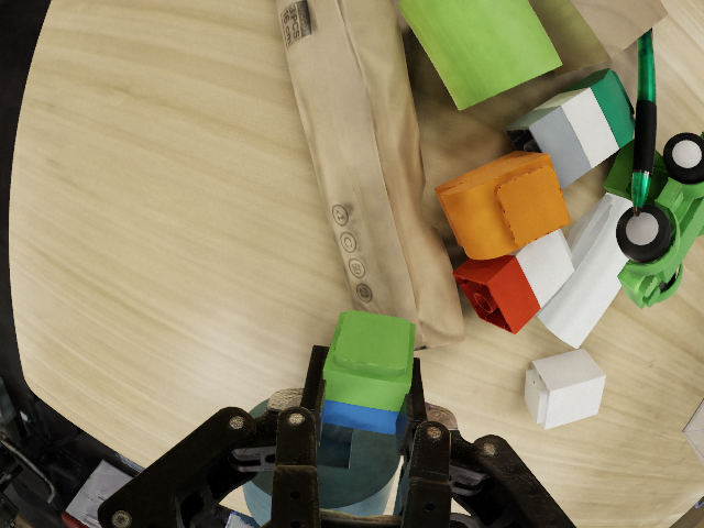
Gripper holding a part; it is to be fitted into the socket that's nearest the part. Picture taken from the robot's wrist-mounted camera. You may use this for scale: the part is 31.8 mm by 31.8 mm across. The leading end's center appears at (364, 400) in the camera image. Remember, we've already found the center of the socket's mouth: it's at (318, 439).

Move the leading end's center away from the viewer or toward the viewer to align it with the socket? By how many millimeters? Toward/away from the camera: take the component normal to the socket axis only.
Toward, 6.7 mm
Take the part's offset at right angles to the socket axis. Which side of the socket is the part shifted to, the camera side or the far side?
The far side, 6.7 mm.
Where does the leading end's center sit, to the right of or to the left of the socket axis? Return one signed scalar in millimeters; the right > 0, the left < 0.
+19.3
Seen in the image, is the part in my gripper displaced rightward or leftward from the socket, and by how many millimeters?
Rightward, 19.3 mm
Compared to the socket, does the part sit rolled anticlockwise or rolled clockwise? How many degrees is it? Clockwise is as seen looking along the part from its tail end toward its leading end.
Clockwise, 5°
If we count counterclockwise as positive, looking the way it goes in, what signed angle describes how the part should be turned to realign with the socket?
5°
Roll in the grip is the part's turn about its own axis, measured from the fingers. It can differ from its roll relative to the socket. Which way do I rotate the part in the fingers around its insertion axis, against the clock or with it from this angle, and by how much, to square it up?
Against the clock, 5°
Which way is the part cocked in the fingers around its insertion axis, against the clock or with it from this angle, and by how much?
With the clock, 5°
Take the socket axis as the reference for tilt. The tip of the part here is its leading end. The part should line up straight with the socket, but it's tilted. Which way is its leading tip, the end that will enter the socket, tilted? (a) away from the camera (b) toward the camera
a
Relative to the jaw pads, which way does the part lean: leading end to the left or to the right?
Right
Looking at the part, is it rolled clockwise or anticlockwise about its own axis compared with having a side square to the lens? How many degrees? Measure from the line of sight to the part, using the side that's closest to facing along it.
Clockwise, 1°
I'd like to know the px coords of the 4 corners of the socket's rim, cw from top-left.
(292, 412), (354, 420), (349, 468), (278, 458)
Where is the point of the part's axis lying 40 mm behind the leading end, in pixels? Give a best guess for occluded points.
(373, 342)
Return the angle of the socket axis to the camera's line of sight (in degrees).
42°
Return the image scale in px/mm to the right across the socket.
2.1
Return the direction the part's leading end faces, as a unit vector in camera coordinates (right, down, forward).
[-0.06, 0.82, 0.58]
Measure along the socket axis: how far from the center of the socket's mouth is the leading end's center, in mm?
23.2 mm
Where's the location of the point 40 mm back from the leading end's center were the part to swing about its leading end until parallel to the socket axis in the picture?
(375, 325)
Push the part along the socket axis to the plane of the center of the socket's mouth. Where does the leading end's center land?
(358, 433)
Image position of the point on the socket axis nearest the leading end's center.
(320, 405)
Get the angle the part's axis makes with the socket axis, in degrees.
16°
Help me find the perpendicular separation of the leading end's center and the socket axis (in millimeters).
20.4 mm
